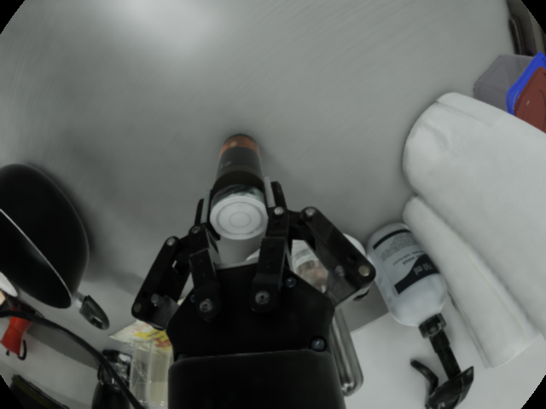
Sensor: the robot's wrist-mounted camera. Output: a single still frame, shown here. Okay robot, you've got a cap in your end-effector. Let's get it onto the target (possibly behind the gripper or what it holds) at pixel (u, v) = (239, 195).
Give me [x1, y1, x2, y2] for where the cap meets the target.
[180, 140, 290, 250]
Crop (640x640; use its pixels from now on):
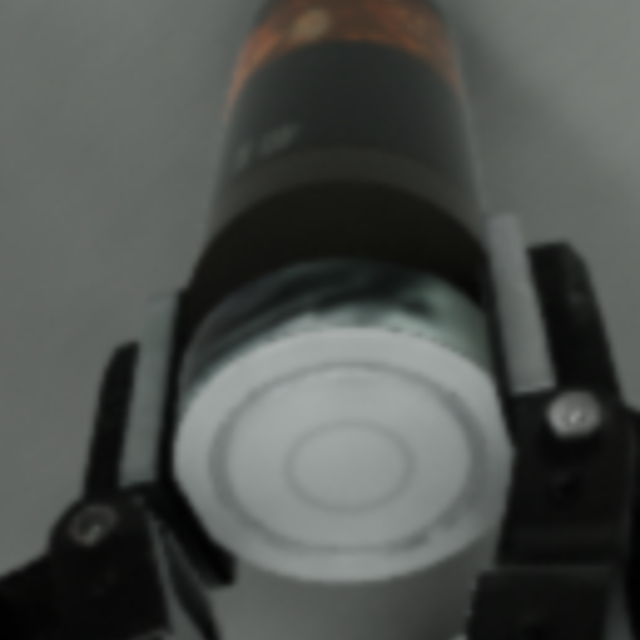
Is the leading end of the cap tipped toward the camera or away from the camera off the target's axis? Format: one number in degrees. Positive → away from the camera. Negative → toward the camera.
-5
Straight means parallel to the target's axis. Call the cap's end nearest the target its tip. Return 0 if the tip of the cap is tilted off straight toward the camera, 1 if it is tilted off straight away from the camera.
0
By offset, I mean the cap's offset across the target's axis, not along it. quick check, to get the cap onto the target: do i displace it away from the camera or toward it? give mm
toward the camera, 5 mm
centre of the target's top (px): (344, 324)
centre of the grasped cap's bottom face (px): (345, 394)
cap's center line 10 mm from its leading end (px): (348, 451)
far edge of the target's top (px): (343, 451)
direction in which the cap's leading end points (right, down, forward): [-0.15, -0.66, 0.74]
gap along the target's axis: 8 mm
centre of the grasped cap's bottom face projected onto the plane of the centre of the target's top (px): (345, 356)
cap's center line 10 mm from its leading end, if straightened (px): (345, 445)
